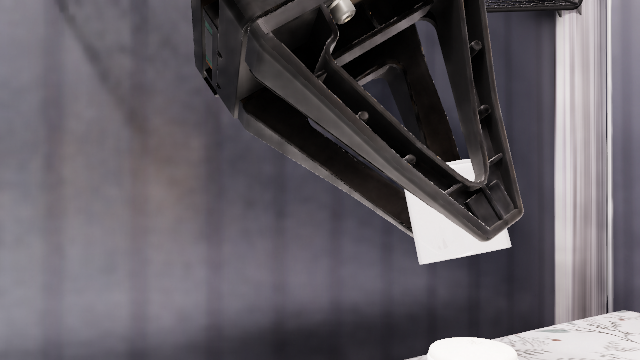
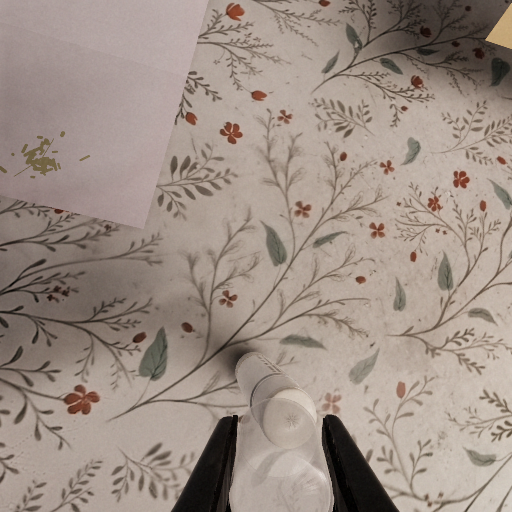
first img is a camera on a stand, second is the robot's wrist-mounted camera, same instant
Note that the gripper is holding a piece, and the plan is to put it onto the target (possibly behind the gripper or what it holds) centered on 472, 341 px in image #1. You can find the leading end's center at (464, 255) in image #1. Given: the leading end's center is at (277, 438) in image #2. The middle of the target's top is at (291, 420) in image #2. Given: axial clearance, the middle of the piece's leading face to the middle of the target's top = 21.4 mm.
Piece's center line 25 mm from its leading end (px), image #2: (281, 499)
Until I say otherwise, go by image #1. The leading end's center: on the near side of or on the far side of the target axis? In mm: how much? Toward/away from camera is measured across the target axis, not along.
Far side, 11 mm
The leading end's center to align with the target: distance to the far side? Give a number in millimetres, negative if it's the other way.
-11
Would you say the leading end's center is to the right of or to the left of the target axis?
Left
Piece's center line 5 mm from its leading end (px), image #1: (460, 238)
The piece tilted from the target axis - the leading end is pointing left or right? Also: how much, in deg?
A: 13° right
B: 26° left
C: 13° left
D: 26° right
A
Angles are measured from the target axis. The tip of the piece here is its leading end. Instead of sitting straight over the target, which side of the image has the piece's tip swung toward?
Right
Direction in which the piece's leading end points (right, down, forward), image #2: [0.04, 0.00, 1.00]
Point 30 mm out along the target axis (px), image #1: (471, 228)
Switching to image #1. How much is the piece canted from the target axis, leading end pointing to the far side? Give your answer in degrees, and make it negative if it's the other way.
-8
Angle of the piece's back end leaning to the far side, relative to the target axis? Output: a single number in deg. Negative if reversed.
8
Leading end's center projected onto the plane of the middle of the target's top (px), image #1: (465, 331)
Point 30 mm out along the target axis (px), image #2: (319, 457)
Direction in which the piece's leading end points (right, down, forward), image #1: [0.18, 0.97, -0.18]
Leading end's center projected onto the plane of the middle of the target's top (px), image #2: (264, 414)
